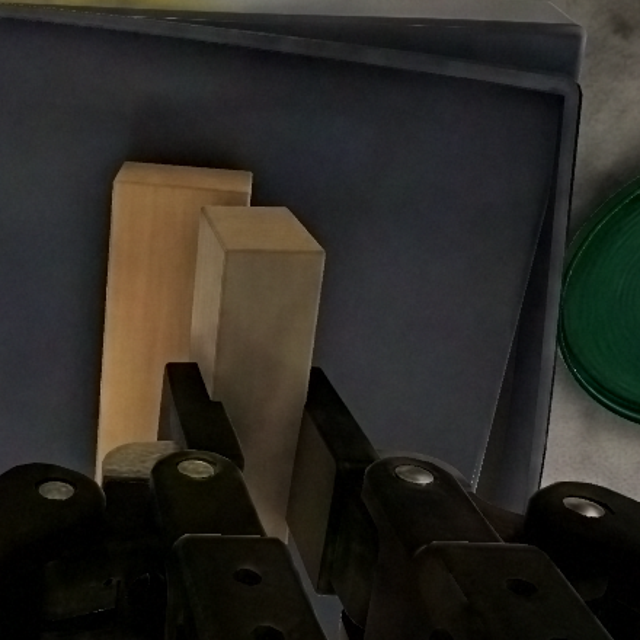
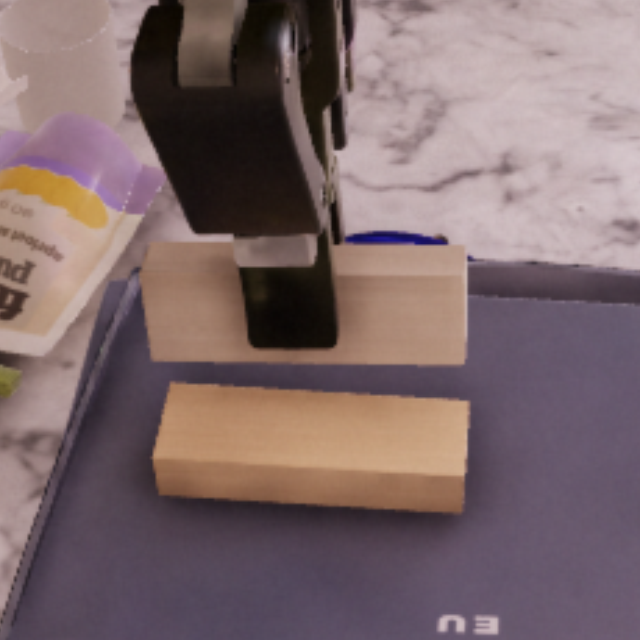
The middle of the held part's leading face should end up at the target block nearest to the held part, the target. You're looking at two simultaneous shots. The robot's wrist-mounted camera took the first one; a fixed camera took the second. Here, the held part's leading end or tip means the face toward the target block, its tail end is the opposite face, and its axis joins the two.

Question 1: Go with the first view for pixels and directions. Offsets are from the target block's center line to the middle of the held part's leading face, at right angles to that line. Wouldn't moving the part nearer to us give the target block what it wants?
No

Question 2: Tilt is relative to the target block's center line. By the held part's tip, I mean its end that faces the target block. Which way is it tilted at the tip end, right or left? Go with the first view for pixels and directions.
left

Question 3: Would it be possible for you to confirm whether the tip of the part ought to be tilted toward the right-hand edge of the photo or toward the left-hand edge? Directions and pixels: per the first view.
It ought to be tilted toward the right-hand edge.

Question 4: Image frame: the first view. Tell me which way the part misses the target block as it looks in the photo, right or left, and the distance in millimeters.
Right, 12.3 millimeters

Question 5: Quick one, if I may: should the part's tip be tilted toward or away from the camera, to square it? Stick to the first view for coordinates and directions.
Toward

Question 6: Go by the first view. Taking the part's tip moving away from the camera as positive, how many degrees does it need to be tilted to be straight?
-3°

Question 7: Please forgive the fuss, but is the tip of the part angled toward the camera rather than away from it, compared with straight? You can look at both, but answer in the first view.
No
